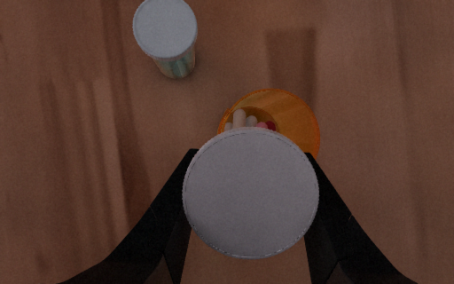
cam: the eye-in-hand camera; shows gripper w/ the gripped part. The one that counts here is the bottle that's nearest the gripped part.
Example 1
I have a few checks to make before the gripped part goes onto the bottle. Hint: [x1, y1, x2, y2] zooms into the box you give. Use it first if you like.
[120, 4, 400, 284]
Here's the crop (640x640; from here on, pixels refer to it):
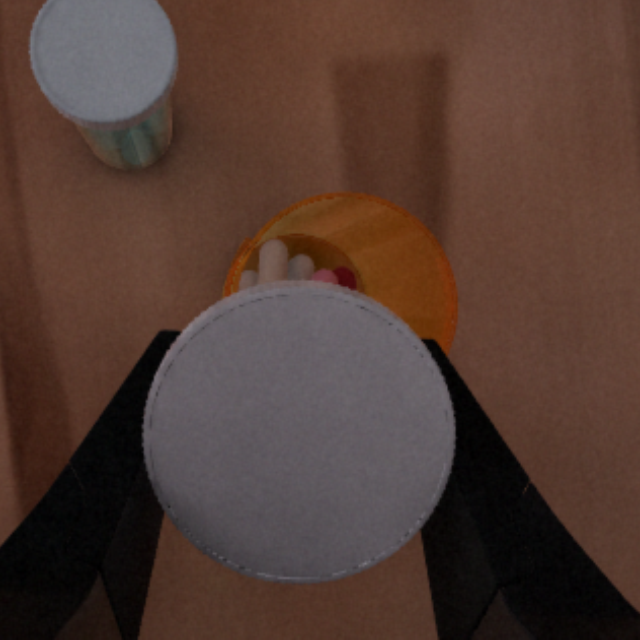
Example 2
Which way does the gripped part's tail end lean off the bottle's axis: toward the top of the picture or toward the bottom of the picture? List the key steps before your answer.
Leading end at [296, 427]
10 mm back along its center line: [299, 451]
If it were straight, that would be at [306, 439]
The difference has a component of 12.5 px toward the bottom of the picture
At about 7.1 px/mm, that's 12.5 / 7.1 = 1.8 mm
Its tail end leans asin(1.8 / 10) = 10° that way, so its leading end points toward the top of the picture
Answer: down
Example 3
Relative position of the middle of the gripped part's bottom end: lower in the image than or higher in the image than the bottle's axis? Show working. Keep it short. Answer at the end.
Leading end at [296, 427], bottle at [346, 307]
Gap along the axis ≈ 19.6 mm
Pushed straight on, it lands at [281, 409]
Its miss has a component of 101.7 px toward the bottom of the picture
Scale that way ≈ 5.59 px/mm
Offset = 101.7 / 5.59 = 18.2 mm
Answer: lower
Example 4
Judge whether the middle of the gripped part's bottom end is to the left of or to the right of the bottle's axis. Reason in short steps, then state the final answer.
Leading end at [296, 427], bottle at [346, 307]
Gap along the axis ≈ 19.6 mm
Pushed straight on, it lands at [281, 409]
Its miss has a component of 64.8 px left
Scale that way ≈ 5.53 px/mm
Offset = 64.8 / 5.53 = 11.7 mm
Answer: left
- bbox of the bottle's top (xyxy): [231, 192, 457, 422]
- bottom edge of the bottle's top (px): [345, 423]
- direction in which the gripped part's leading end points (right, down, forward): [0.03, -0.19, 0.98]
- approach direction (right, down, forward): [-0.08, -0.02, 1.00]
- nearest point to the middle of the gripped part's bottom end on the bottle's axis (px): [372, 308]
